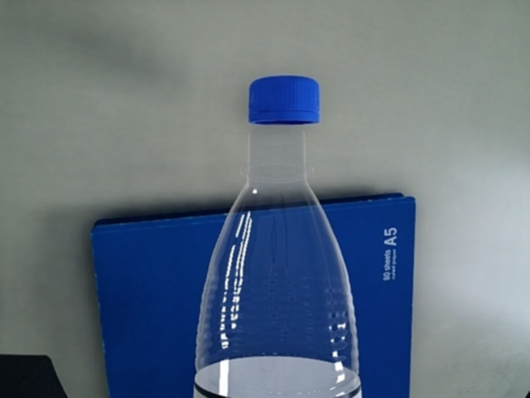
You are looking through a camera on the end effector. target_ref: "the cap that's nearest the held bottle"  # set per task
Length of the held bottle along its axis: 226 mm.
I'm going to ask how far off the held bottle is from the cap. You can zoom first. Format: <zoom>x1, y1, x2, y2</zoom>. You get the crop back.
<zoom>110, 88, 420, 398</zoom>
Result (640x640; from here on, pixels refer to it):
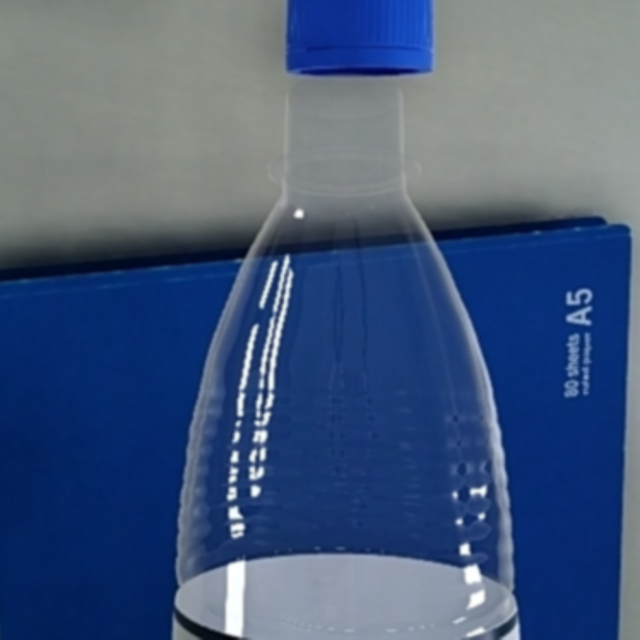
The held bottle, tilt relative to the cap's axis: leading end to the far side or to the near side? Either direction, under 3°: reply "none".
Far side
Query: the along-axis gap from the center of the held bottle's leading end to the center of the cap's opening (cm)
0.56 cm
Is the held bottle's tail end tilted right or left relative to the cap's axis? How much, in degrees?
0°
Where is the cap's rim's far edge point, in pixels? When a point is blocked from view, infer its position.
(358, 75)
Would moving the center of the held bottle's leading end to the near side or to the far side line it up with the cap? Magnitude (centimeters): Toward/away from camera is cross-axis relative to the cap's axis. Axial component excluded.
Unclear from this view: somewhere between 0.30 cm to the near side and 1.80 cm to the far side. I'd look again from closer, or from another side.
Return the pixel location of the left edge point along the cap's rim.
(298, 72)
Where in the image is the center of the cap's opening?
(359, 71)
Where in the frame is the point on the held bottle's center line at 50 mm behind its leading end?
(344, 331)
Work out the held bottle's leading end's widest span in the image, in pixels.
116 px
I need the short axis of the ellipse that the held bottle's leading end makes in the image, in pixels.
46 px
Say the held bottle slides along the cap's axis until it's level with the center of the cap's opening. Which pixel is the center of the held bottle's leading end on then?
(344, 71)
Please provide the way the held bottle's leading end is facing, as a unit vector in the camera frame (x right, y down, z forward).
[0.01, -0.98, 0.22]
